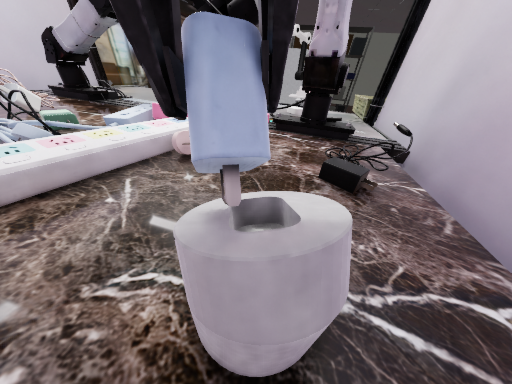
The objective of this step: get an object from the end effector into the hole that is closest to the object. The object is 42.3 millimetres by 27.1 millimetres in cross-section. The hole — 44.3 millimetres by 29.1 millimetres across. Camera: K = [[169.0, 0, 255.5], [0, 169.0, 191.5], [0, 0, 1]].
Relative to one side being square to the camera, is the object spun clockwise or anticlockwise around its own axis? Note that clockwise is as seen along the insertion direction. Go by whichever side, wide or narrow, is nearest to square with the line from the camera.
Anticlockwise
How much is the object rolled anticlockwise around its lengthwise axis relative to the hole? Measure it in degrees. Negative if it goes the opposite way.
11
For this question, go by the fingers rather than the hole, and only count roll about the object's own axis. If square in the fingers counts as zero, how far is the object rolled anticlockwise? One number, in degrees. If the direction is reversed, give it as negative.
14
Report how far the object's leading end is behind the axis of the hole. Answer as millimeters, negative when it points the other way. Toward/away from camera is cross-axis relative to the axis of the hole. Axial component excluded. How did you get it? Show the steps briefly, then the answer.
Leading end at x=231, y=205, hole at x=260, y=209
Gap along the axis ≈ 6.0 mm
Pushed straight in, it lands at x=233, y=218
Its miss has a component of 5.9 px toward the viewer
Scale that way ≈ 0.77 px/mm
Offset = 5.9 / 0.77 = 7.7 mm
=> -7.7
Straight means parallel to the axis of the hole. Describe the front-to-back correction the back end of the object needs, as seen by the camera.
Leaning toward the camera
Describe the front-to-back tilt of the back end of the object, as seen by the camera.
Leaning away from the camera
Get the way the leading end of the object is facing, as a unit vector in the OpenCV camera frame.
[0.07, 1.00, 0.02]
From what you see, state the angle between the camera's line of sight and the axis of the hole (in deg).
71°
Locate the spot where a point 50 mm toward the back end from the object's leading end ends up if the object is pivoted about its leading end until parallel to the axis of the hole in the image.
x=215, y=70
